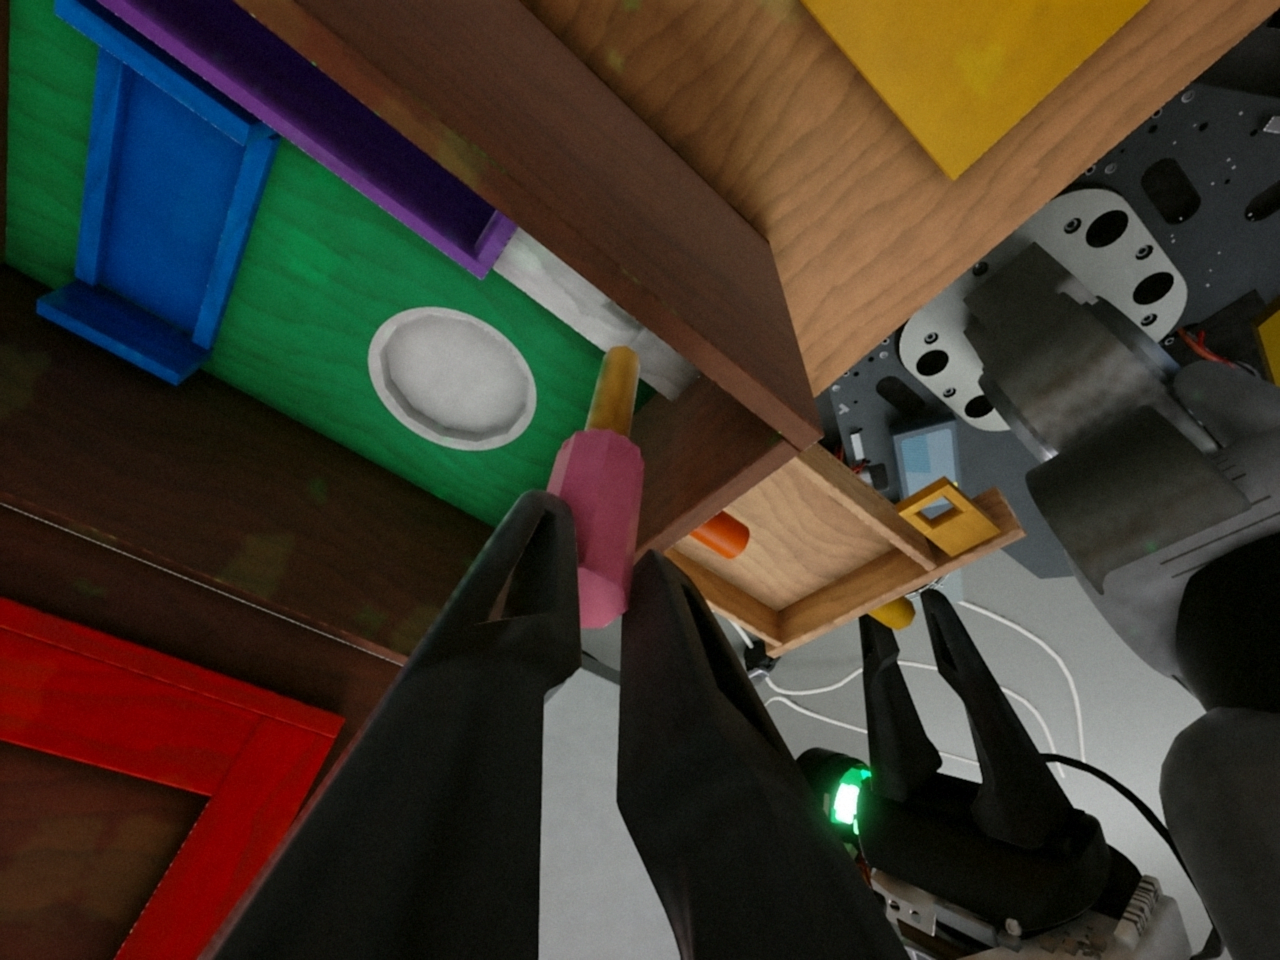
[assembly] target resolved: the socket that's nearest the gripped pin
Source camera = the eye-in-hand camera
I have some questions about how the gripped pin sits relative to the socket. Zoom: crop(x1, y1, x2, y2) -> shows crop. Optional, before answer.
crop(510, 210, 800, 500)
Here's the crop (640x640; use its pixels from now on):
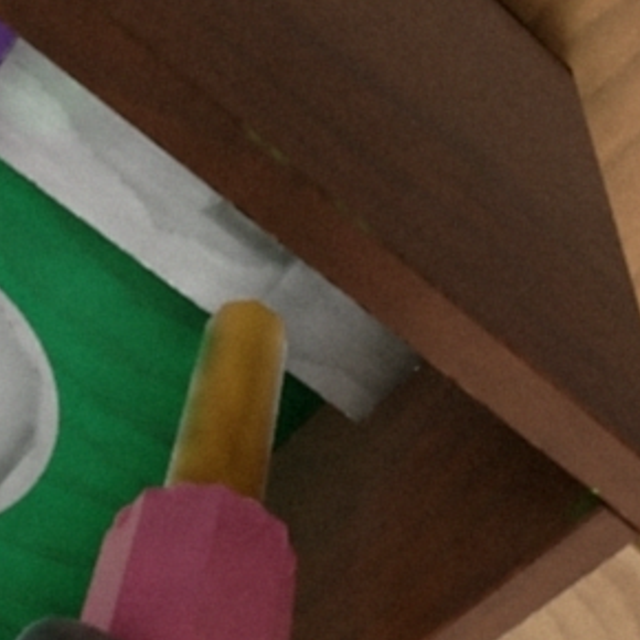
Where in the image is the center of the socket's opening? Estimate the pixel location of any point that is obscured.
(275, 205)
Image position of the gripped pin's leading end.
(250, 316)
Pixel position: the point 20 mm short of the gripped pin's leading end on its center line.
(220, 465)
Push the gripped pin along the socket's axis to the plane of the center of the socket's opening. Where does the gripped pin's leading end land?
(263, 241)
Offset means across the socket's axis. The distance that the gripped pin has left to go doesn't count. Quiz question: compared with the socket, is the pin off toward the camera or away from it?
Away from it
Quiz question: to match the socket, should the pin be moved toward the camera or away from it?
Toward it
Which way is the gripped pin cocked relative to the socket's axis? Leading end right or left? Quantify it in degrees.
Right, 0.8 degrees
